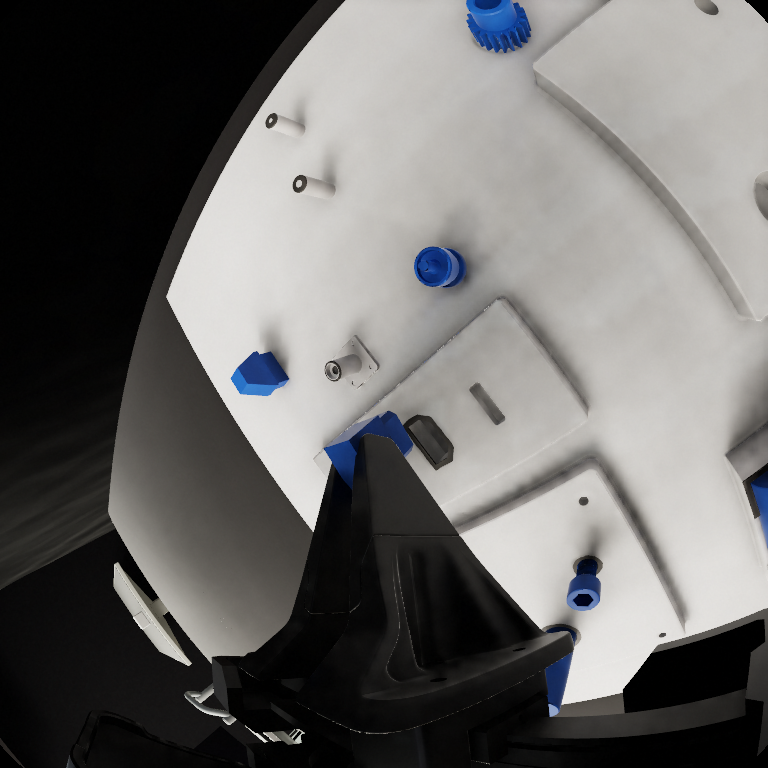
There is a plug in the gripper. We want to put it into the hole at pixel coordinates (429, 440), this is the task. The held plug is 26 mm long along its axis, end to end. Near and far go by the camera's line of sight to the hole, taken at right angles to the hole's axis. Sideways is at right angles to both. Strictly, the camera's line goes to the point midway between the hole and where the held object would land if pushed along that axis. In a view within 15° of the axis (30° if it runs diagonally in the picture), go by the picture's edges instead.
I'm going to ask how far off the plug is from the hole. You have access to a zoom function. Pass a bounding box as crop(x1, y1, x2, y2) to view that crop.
crop(330, 320, 480, 470)
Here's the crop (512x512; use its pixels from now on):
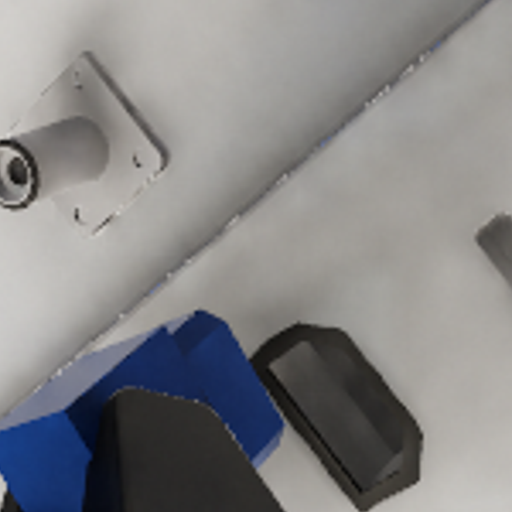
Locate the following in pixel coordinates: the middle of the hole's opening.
(340, 411)
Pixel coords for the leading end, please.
(226, 382)
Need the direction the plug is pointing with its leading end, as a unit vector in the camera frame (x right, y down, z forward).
[0.52, -0.39, 0.76]
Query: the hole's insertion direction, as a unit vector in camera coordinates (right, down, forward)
[0.50, -0.25, 0.83]
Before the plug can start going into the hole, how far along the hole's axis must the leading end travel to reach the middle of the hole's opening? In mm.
15.0 mm
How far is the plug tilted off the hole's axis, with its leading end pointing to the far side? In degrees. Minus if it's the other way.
-8
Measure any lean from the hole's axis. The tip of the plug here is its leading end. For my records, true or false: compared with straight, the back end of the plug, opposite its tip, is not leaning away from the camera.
False
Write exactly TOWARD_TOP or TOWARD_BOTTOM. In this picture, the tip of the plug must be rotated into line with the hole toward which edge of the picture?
TOWARD_BOTTOM
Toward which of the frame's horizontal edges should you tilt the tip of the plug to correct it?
Toward the bottom edge
